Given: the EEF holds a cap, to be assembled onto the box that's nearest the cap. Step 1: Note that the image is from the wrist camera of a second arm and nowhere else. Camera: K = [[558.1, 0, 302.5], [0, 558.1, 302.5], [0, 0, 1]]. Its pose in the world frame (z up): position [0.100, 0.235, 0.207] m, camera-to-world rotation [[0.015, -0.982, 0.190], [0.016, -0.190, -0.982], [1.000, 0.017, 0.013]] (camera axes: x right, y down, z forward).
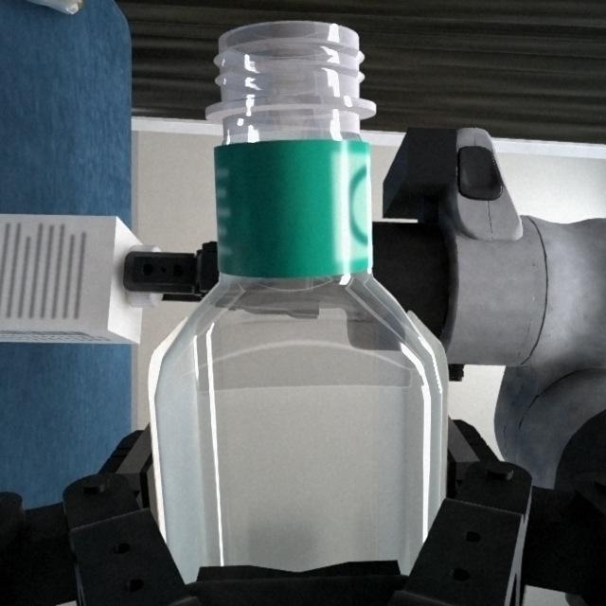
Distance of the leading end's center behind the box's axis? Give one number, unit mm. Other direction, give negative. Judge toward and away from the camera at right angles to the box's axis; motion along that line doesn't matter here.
0
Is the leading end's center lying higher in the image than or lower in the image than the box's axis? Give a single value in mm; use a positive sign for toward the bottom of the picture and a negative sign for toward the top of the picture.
-5
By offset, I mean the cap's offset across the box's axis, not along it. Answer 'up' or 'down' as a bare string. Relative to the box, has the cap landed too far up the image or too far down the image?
up
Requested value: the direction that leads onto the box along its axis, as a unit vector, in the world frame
[0.00, 0.00, -1.00]
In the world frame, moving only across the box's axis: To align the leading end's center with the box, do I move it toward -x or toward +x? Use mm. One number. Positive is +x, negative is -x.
-5
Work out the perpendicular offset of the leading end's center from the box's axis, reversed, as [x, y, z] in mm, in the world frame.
[-5.0, -0.8, 0.0]
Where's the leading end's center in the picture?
(133, 276)
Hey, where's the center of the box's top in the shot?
(129, 284)
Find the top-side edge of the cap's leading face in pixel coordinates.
(134, 244)
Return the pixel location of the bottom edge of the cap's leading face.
(133, 307)
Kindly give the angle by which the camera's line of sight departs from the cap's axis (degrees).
73°
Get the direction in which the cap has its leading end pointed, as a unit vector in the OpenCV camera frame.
[-1.00, -0.02, 0.00]
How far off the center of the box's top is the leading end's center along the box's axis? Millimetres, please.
3 mm
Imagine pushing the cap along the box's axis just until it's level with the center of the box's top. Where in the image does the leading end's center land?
(129, 276)
